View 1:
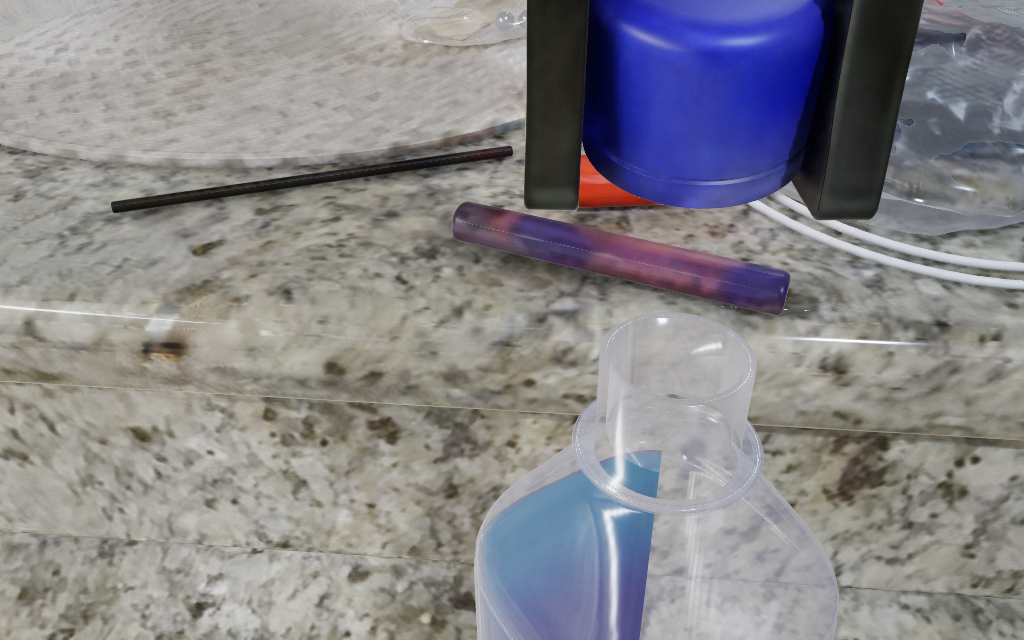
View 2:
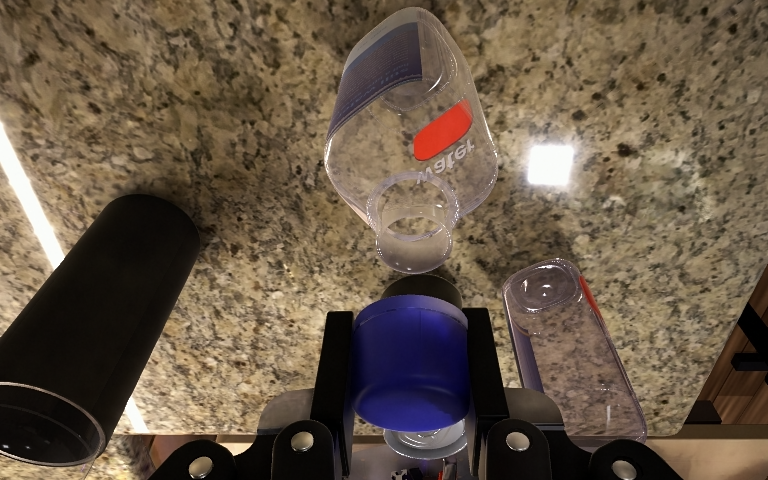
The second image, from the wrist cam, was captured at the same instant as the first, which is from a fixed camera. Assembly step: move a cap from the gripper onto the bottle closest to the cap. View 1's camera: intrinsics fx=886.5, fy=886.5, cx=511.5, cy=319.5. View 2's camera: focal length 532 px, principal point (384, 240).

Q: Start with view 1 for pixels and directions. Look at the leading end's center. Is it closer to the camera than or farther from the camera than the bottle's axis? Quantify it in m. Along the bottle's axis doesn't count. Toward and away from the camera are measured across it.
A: farther, 0.0002 m
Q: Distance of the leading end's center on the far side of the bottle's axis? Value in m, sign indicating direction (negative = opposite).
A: +0.0002
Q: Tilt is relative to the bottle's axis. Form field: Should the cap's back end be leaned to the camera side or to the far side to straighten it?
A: The back end should be leaned 12° to the far side.
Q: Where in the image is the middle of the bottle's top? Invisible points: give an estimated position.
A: (677, 355)
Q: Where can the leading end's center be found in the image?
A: (692, 139)
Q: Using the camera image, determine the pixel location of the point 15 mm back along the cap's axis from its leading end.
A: (705, 40)
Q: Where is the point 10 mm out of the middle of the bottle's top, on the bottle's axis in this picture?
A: (683, 305)
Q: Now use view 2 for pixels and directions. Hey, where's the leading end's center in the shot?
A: (411, 327)
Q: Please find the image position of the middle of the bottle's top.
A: (413, 244)
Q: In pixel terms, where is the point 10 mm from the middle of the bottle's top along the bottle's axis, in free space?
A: (414, 263)
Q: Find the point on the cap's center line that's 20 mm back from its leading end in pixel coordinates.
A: (411, 398)
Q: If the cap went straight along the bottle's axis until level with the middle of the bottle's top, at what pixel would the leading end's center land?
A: (408, 243)
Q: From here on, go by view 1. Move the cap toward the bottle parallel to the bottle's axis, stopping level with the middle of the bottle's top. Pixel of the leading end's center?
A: (666, 353)
